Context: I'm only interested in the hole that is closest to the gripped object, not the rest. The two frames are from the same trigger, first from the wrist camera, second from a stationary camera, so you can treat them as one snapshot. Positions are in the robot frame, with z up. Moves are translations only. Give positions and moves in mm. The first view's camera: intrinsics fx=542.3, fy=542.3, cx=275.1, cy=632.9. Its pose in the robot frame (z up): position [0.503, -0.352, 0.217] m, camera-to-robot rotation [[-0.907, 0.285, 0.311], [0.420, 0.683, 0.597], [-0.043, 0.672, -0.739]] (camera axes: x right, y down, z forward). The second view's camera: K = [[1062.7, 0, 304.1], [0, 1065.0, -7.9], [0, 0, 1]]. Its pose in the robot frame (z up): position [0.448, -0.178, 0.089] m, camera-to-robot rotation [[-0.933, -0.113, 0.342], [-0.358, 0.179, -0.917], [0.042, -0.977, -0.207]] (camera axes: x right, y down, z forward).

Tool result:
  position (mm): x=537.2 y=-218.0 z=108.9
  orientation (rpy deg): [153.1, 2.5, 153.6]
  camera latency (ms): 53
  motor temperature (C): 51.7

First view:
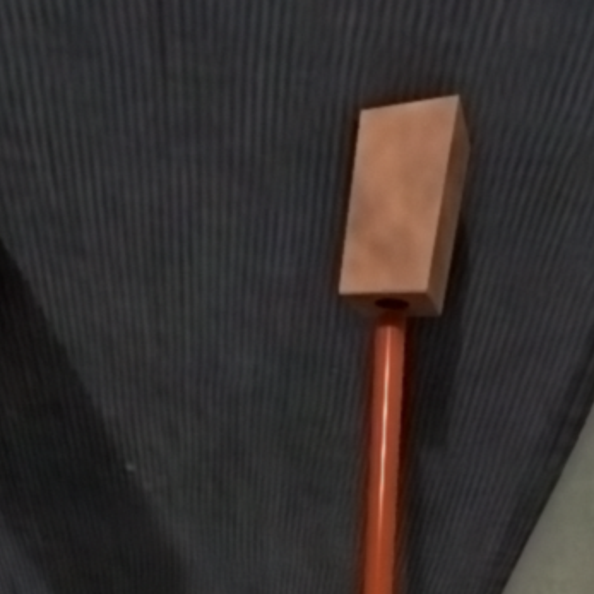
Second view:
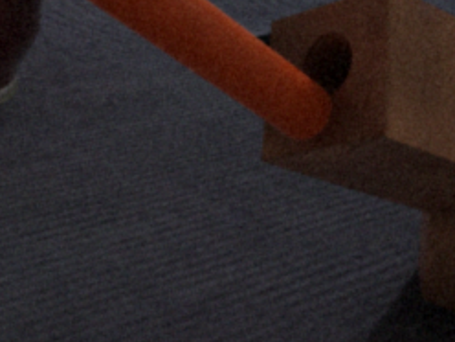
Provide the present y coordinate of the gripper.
-218.0
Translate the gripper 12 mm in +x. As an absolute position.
x=549.2 y=-218.0 z=108.9
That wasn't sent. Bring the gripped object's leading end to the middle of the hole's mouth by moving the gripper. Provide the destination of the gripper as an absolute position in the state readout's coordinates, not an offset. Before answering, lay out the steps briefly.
Now at x=537.2 y=-218.0 z=108.9
Move by x=-0.9 y=-4.4 z=5.9
x: 537.2 - 0.9 = 536.3
y: -218.0 - 4.4 = -222.4
z: 108.9 + 5.9 = 114.8
Answer: x=536.3 y=-222.4 z=114.8
